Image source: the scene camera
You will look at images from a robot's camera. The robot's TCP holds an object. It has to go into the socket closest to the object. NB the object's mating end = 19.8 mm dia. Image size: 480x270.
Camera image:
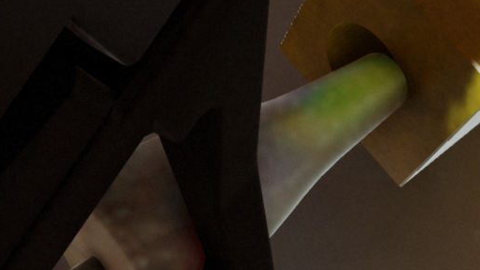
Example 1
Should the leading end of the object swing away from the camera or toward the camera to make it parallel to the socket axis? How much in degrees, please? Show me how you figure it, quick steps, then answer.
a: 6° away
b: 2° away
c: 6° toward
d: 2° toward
If it were straight, the object would be seen about 54° from end-on
It's seen about 52° from end-on
Its tail end leans 54 - 52 = 2° toward the camera, so its leading end points away from the camera
Answer: d

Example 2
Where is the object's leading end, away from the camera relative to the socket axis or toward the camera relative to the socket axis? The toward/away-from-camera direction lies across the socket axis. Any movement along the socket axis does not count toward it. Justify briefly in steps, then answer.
Leading end at (385, 79), socket at (363, 68)
Gap along the axis ≈ 0.5 mm
Pushed straight in, it lands at (386, 78)
Its miss has a component of 13.8 px toward the camera
Scale that way ≈ 2.95 px/mm
Offset = 13.8 / 2.95 = 4.7 mm
Answer: Toward

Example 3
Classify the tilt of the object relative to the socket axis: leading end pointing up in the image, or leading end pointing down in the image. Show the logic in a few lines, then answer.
Leading end at (385, 79)
50 mm back along its center line: (191, 207)
If it were straight, that would be at (193, 218)
The difference has a component of 10.4 px up in the image
At about 5.8 px/mm, that's 10.4 / 5.8 = 1.8 mm
Its tail end leans asin(1.8 / 50) = 2° that way, so its leading end points down in the image
Answer: Down

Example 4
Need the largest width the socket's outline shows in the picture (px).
103 px

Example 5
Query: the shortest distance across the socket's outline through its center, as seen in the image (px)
60 px

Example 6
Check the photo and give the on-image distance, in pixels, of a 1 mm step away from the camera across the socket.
2.9
